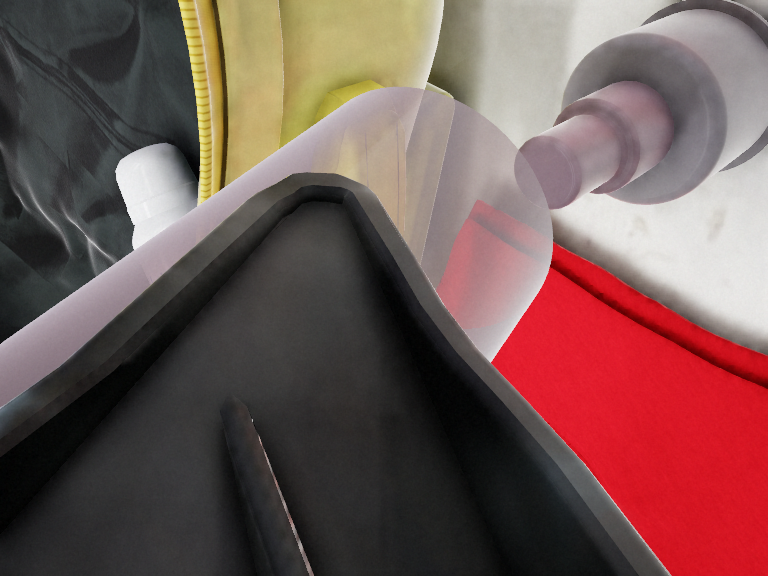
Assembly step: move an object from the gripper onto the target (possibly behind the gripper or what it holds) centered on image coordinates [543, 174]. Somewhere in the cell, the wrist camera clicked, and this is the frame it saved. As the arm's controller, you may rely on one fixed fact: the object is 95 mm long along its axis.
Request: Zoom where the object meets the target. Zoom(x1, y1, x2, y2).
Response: zoom(260, 100, 640, 480)
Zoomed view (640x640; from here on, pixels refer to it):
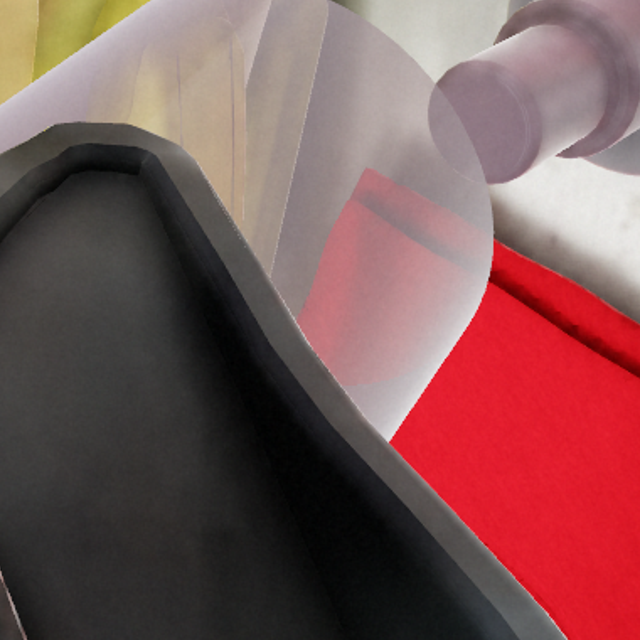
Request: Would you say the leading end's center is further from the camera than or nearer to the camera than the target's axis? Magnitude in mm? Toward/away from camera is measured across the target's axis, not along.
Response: Further, 5 mm
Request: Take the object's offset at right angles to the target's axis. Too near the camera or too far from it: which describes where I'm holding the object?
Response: Too far from it.
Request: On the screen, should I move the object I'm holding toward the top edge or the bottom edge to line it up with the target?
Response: bottom
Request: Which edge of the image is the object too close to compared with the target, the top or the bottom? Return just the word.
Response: top
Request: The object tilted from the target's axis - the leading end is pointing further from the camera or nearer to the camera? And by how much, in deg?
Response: Further, 5°
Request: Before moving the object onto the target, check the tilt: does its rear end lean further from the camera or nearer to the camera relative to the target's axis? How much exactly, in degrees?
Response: Nearer, 5°
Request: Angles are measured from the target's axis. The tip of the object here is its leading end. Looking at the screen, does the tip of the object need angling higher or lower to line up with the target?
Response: Lower
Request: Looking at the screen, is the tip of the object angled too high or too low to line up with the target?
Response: Too high
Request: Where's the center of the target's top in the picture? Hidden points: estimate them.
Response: [478, 126]
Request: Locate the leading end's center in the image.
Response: [274, 198]
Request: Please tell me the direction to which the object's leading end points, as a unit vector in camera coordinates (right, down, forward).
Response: [0.50, -0.54, 0.68]
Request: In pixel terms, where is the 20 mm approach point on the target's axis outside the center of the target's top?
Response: [383, 179]
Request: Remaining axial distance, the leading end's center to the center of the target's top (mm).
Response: 32 mm
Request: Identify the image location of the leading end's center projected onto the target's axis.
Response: [320, 214]
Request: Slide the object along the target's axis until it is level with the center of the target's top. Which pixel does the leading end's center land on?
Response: [434, 113]
